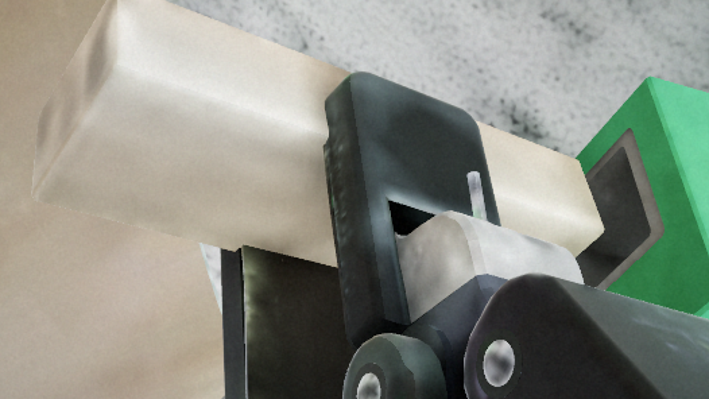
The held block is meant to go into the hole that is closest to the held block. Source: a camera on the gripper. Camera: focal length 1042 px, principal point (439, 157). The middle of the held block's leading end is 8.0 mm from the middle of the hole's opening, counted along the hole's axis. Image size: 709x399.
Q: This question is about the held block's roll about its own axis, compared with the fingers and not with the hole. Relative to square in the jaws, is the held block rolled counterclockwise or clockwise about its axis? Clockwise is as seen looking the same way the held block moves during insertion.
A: counterclockwise

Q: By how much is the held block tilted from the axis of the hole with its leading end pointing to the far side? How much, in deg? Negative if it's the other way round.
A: 8.0

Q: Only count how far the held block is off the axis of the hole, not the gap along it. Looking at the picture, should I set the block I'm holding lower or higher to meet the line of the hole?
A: higher

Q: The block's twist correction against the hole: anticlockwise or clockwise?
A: The twist correction is clockwise.

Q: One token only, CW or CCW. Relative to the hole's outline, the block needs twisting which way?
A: CW

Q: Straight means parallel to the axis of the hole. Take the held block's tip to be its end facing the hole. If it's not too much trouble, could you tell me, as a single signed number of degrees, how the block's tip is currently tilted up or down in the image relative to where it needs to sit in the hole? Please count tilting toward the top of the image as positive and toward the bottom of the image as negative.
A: -5.3°

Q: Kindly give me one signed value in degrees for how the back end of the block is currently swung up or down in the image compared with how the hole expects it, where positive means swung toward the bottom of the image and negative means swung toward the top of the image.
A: -5.3°
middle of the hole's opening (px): (587, 237)
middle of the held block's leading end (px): (541, 241)
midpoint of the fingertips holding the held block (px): (340, 159)
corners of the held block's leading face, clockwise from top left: (484, 250), (580, 158), (608, 231), (504, 323)
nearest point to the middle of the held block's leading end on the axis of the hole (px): (546, 229)
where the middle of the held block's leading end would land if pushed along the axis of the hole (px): (583, 249)
